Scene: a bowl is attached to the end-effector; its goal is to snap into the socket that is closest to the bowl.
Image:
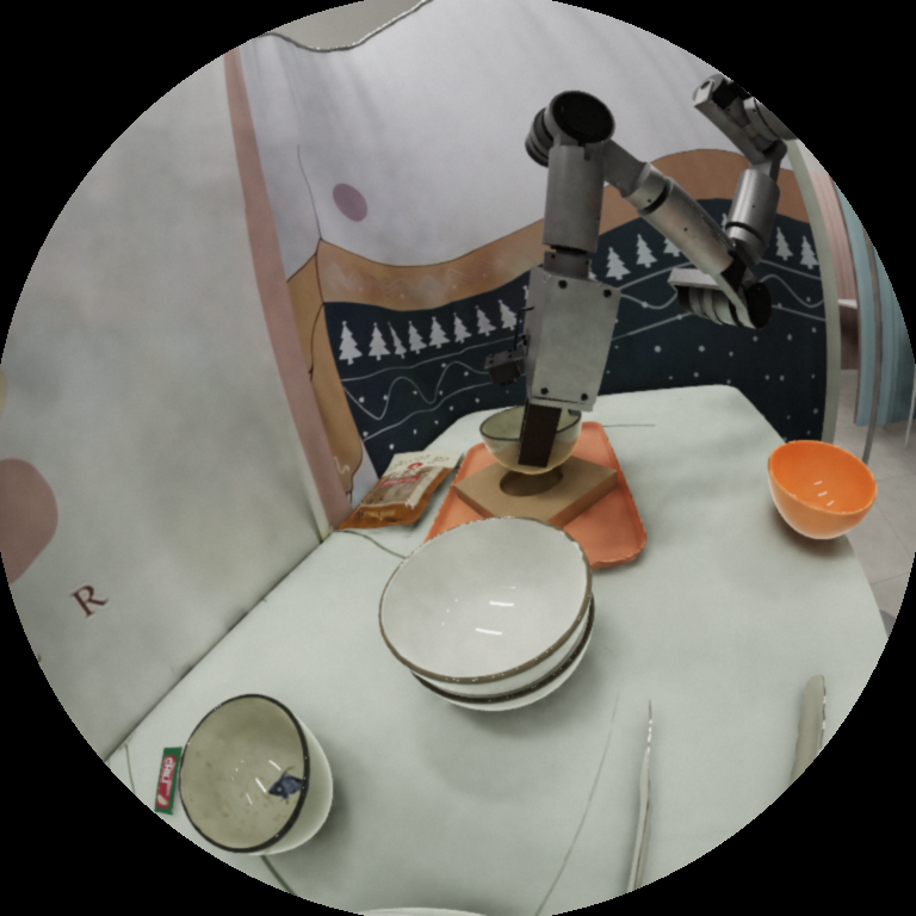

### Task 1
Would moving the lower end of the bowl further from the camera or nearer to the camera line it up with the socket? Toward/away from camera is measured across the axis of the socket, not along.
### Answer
Nearer
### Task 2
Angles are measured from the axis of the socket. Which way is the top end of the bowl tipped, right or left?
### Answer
It's tipped right.
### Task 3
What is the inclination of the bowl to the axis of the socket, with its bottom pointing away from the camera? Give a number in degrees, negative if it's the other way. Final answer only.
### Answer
0.0
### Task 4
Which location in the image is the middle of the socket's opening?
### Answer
[531, 477]
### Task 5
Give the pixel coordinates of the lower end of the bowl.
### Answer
[537, 464]
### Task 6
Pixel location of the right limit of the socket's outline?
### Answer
[563, 469]
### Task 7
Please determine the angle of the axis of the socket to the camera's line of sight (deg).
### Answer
60.8°
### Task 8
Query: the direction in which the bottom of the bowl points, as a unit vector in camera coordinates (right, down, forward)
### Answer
[0.24, 0.89, 0.39]
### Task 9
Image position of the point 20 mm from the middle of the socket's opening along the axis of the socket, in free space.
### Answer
[527, 462]
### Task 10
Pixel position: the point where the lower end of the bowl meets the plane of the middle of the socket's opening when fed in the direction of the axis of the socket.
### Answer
[538, 470]
